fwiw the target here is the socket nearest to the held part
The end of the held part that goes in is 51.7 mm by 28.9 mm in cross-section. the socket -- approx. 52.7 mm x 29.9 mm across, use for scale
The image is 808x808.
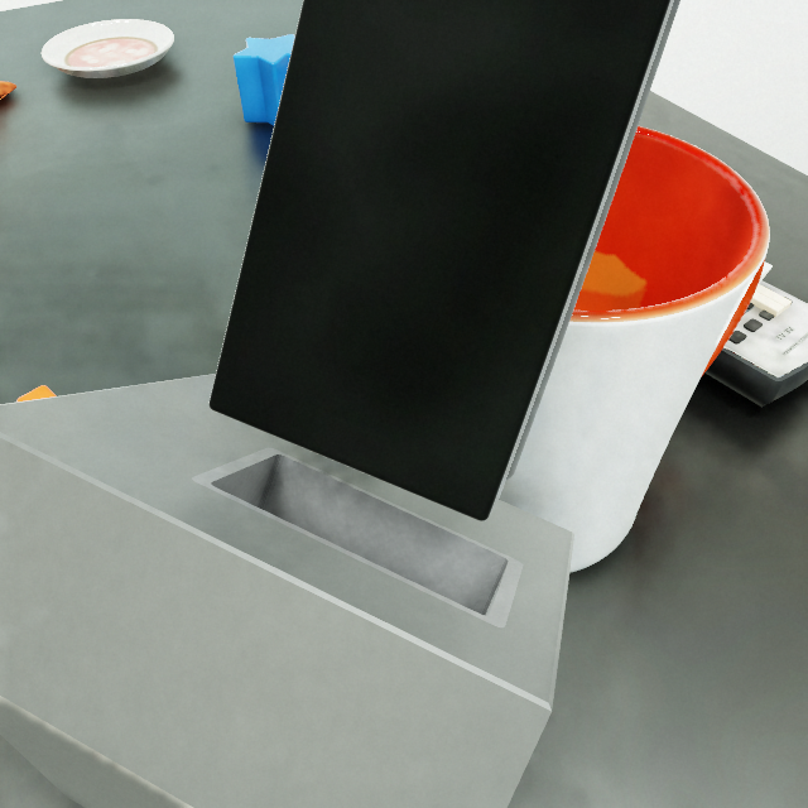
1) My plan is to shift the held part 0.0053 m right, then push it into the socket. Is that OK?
Not yet. Swing the held part's back end 4° right and 4° farther from the camera, pivoting on its leading end. Then make that move, and guide it straight in.

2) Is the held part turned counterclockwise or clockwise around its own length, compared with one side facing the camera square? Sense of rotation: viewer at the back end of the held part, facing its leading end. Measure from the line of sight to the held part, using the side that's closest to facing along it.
Clockwise

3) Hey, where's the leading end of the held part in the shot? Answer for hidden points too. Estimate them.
(367, 446)

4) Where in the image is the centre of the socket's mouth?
(368, 524)

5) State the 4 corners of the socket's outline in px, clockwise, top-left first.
(207, 483), (279, 453), (510, 559), (487, 617)

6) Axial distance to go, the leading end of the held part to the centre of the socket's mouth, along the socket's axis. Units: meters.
0.0139 m

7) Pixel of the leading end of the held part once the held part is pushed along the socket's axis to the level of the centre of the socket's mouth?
(341, 514)
